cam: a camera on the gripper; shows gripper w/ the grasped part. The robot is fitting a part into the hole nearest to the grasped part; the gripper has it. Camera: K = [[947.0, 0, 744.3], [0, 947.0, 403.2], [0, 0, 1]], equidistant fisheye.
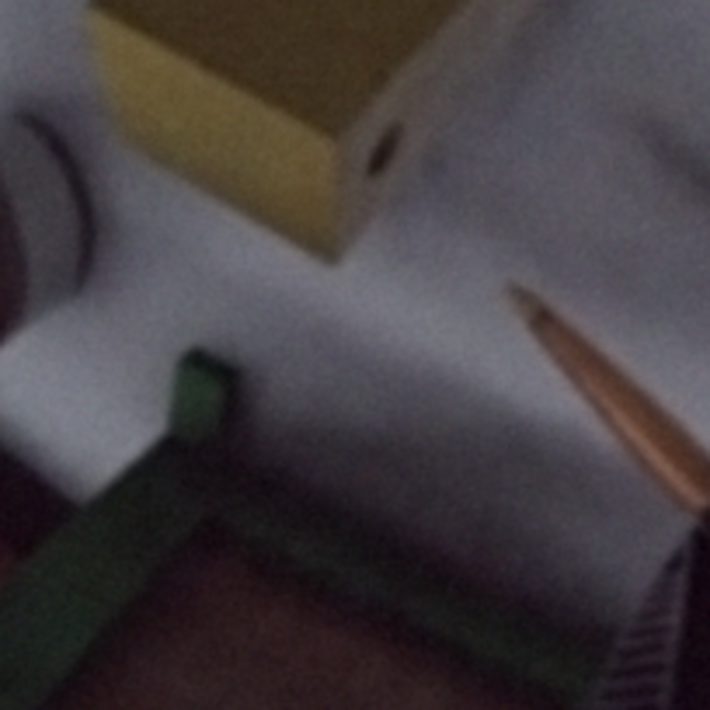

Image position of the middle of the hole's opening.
(385, 150)

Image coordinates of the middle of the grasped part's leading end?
(506, 283)

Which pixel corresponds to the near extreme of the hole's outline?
(377, 144)

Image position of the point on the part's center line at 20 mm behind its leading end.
(607, 388)

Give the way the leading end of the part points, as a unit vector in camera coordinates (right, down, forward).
[-0.69, -0.71, -0.13]

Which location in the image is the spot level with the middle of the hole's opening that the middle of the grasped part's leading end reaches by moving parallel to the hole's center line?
(369, 206)

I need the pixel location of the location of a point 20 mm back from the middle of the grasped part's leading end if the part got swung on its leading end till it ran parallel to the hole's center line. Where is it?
(632, 354)

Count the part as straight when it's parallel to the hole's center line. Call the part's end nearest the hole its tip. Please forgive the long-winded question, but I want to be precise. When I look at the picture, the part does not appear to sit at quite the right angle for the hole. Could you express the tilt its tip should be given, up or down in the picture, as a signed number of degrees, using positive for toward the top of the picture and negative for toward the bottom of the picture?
-16°

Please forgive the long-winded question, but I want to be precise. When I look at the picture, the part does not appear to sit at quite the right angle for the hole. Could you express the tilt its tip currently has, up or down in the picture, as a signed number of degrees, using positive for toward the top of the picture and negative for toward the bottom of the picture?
+16°

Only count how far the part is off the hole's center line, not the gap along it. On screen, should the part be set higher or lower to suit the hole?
higher

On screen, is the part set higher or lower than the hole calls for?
lower

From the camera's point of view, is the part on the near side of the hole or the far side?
The far side.
